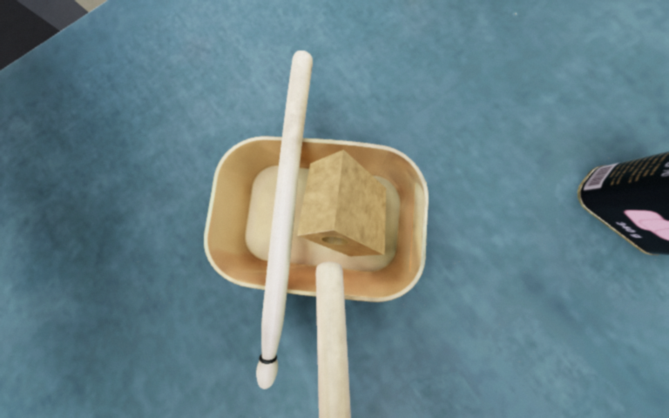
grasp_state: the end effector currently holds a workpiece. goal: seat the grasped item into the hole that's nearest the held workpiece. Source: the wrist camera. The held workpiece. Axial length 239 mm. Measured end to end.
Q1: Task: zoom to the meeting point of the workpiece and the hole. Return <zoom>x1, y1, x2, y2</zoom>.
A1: <zoom>240, 200, 420, 380</zoom>
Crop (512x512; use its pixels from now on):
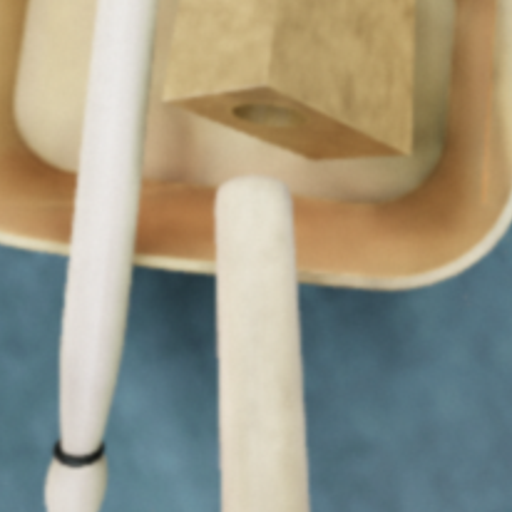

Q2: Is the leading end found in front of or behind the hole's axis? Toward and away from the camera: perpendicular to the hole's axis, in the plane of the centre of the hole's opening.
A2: in front

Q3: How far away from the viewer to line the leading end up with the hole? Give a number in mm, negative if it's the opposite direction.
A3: 9.6

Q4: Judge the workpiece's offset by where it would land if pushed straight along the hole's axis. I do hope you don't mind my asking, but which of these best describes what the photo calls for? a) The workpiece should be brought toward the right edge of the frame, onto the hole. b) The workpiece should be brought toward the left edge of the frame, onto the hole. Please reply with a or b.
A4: a

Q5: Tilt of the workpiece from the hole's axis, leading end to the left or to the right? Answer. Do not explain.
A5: left

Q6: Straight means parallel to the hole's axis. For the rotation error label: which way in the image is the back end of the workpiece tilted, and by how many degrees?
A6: Right, 9°

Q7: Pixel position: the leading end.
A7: (252, 179)

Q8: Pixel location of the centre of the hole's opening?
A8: (269, 116)

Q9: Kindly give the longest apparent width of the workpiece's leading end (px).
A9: 68

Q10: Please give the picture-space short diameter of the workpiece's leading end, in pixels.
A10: 12

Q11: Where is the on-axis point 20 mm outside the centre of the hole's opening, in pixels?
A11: (259, 205)

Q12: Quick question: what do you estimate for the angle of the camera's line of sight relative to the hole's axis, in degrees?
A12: 75

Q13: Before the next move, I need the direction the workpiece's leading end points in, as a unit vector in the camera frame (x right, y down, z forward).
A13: [-0.04, -0.92, 0.39]

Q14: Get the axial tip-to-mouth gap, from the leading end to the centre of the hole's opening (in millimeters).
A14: 16.3

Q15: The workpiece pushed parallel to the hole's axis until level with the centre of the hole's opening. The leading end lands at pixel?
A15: (261, 102)
